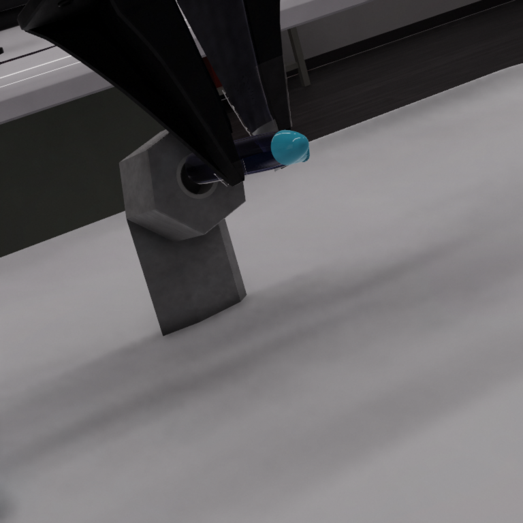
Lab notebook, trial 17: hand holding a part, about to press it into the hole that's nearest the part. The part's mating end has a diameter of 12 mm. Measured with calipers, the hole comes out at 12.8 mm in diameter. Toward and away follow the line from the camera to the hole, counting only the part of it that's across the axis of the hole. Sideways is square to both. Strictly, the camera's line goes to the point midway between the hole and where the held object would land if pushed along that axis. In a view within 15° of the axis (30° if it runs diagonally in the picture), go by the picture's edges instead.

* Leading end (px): (200,166)
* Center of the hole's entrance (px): (197,176)
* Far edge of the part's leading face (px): (214,161)
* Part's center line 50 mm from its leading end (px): (274,150)
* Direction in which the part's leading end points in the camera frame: [-0.50, 0.03, 0.86]
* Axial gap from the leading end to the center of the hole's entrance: 4 mm
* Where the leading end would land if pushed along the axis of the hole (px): (195,168)
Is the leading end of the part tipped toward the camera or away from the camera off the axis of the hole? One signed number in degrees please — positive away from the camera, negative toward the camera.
-1
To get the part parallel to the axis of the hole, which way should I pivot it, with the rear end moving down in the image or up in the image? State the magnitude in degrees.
Up, 4°
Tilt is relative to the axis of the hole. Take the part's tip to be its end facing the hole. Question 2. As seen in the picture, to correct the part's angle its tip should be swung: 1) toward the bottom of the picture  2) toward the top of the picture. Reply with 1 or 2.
1
